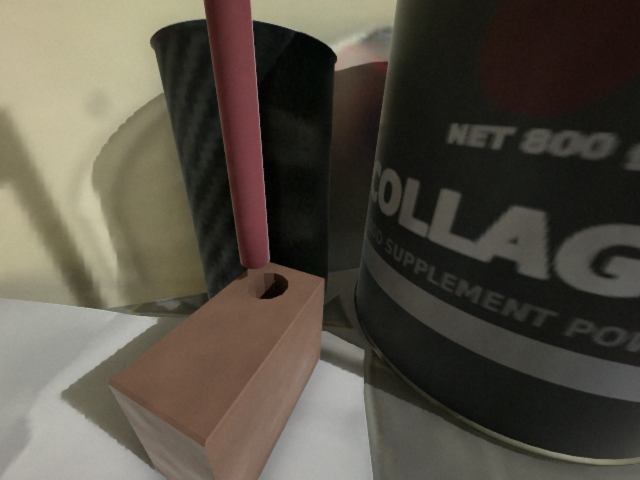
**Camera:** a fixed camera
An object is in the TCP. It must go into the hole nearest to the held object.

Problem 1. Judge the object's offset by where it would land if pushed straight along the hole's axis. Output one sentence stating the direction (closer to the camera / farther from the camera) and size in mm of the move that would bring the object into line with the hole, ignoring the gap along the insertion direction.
Move it 3 mm closer to the camera.
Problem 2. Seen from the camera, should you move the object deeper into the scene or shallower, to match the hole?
Shallower
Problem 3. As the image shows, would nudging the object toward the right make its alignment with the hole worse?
No
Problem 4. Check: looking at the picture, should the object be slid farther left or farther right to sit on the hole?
Farther right
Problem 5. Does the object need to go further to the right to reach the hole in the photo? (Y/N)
Y
